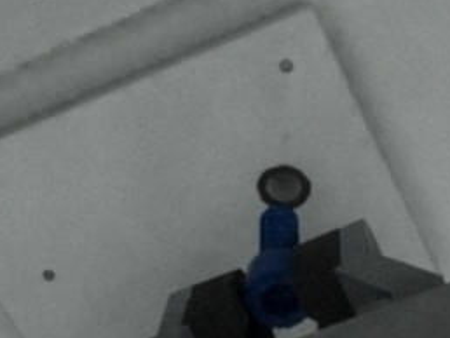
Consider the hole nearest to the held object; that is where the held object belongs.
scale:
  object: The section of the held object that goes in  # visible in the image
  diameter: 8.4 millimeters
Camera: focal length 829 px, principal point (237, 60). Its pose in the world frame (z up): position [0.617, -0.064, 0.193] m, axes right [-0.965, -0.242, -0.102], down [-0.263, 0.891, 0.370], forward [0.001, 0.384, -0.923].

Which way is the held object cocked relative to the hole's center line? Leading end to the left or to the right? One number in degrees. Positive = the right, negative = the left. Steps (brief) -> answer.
Leading end at (278, 220)
20 mm back along its center line: (279, 273)
If it were straight, that would be at (273, 276)
The difference has a component of 5.5 px to the right
At about 5.15 px/mm, that's 5.5 / 5.15 = 1.1 mm
Its back end leans asin(1.1 / 20) = 3° that way, so its leading end points to the left
=> -3
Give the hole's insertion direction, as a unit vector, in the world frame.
[0.00, 0.00, -1.00]
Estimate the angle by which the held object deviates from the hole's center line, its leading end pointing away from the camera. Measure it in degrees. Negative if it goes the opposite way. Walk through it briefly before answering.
Leading end at (278, 220)
20 mm back along its center line: (279, 273)
If it were straight, that would be at (273, 276)
The difference has a component of 3.4 px nearer to the camera
At about 4.26 px/mm, that's 3.4 / 4.26 = 0.8 mm
Its back end leans asin(0.8 / 20) = 2° that way, so its leading end points further from the camera
=> 2
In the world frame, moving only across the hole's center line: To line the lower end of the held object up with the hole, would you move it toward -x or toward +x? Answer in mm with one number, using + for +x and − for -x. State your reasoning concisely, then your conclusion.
Move to the right ≈ 0.4 mm, along [-0.98, -0.18, 0.00]
Move further from the camera ≈ 4.9 mm, along [-0.18, 0.98, 0.00]
x: 0.4 × -0.98 + 4.9 × -0.18 = -1.3 mm
=> -1.3
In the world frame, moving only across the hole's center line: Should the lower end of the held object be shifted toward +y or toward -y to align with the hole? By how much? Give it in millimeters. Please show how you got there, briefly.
Move to the right ≈ 0.4 mm, along [-0.98, -0.18, 0.00]
Move further from the camera ≈ 4.9 mm, along [-0.18, 0.98, 0.00]
y: 0.4 × -0.18 + 4.9 × 0.98 = 4.7 mm
=> +y, 4.7 mm
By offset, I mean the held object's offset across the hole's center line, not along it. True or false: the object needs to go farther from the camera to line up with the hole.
True
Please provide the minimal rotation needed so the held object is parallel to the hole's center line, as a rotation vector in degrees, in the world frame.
[-3, 3, 0]
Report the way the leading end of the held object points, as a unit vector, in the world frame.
[0.04, 0.05, -1.00]
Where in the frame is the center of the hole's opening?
(283, 188)
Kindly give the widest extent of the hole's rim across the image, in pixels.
36 px
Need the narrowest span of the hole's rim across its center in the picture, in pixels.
31 px
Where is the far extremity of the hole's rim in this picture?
(282, 203)
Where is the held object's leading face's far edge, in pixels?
(277, 237)
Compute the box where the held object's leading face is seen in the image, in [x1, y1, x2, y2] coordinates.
[259, 203, 298, 237]
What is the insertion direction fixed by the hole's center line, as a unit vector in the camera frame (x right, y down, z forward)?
[0.10, -0.37, 0.92]
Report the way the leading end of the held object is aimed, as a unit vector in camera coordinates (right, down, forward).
[0.05, -0.34, 0.94]
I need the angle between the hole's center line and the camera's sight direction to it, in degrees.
31°
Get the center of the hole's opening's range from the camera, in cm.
20.5 cm
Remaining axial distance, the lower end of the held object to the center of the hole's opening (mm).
22.1 mm
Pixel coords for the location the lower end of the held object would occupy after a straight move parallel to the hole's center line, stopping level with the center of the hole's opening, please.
(284, 170)
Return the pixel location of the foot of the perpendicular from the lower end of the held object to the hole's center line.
(278, 239)
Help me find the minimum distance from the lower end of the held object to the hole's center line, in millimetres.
4.9 mm
